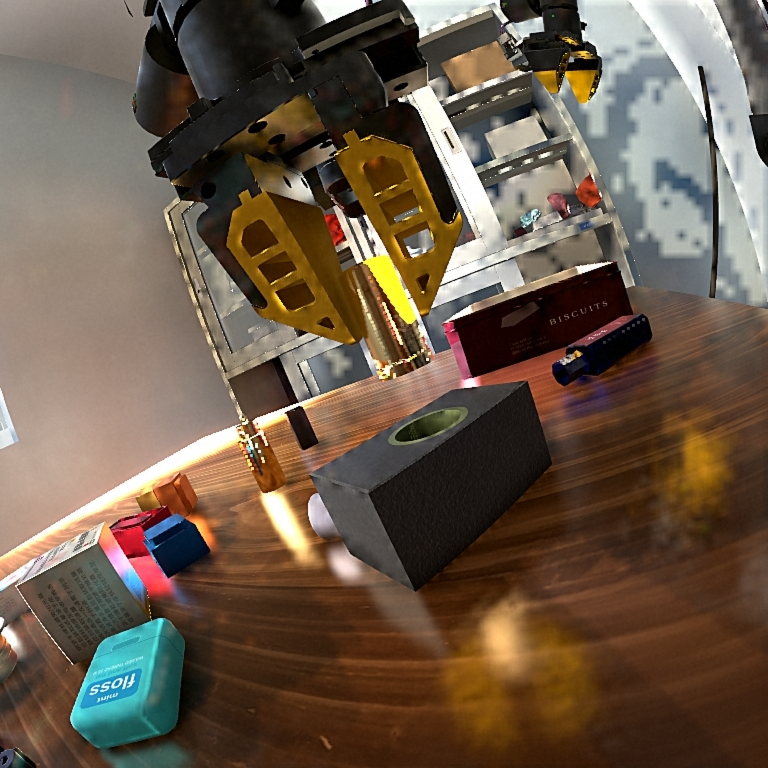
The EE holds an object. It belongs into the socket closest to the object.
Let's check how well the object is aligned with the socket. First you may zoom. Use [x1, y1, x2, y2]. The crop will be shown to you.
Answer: [260, 250, 500, 490]
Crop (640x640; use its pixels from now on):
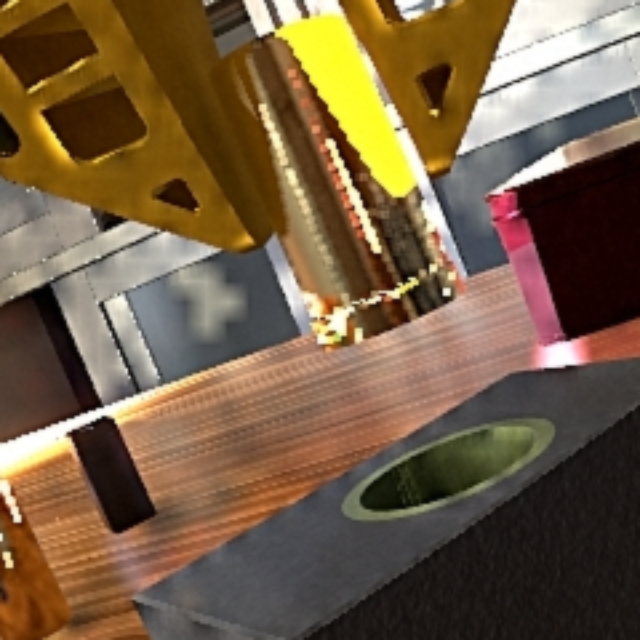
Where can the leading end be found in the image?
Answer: (394,320)
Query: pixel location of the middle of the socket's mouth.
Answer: (447,466)
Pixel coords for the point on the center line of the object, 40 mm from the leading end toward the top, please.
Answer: (279,51)
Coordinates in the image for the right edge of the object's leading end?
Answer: (465,290)
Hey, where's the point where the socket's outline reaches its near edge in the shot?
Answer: (457,493)
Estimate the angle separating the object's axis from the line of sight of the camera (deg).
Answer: 83°
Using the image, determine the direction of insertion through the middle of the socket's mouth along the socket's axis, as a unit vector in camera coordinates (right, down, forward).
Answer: [0.38, 0.92, 0.14]
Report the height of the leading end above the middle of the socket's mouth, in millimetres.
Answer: 21.1 mm
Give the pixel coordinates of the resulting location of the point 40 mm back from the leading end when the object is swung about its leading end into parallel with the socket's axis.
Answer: (283,49)
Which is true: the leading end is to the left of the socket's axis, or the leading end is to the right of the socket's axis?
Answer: Right
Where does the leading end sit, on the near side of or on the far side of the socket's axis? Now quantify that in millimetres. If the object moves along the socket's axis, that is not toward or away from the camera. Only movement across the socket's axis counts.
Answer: Far side, 3.5 mm
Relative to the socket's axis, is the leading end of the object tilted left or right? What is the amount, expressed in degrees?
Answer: Right, 1°
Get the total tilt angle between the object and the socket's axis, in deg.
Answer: 1°
